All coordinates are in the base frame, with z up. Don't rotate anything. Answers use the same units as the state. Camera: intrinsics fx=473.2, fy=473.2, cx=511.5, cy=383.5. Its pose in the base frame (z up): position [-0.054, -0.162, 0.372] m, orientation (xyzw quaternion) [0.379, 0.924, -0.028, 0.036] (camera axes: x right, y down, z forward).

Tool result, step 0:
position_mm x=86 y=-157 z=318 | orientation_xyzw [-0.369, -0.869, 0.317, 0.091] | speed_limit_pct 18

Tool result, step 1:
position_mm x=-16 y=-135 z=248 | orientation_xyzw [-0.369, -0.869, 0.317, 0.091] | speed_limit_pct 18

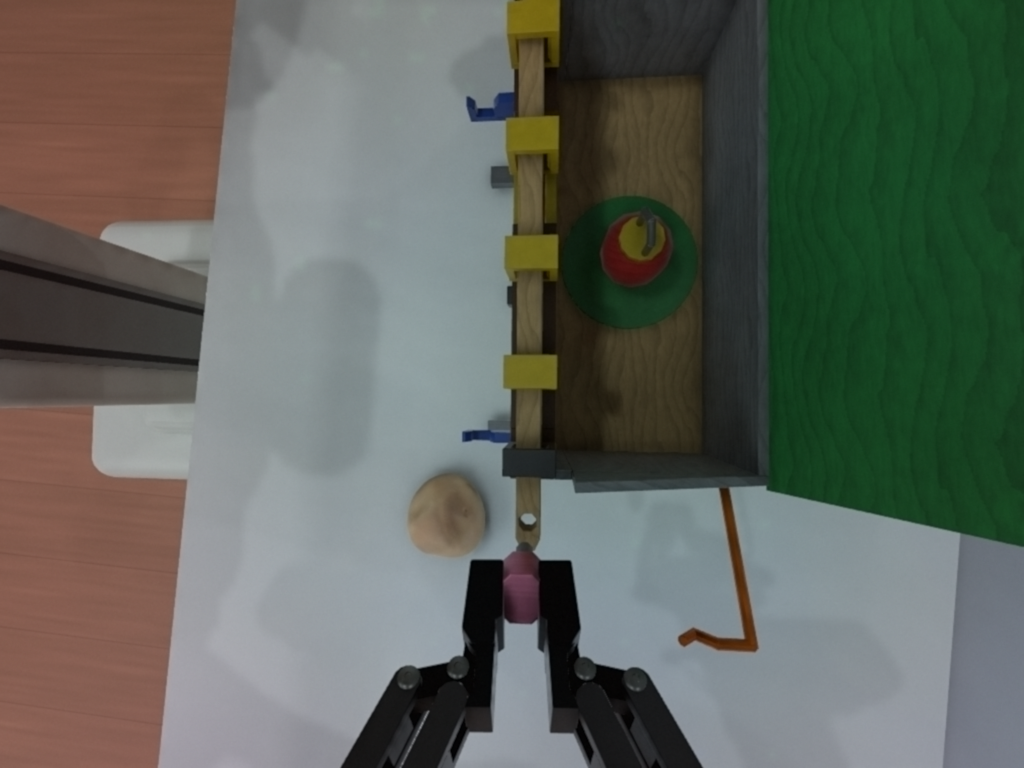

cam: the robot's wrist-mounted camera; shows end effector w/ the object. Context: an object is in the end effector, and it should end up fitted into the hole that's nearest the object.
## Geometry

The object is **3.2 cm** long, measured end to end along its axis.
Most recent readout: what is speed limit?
18%
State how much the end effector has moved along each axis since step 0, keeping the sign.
x=-102 y=22 z=-70
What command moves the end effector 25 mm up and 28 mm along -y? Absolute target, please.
x=-16 y=-163 z=273
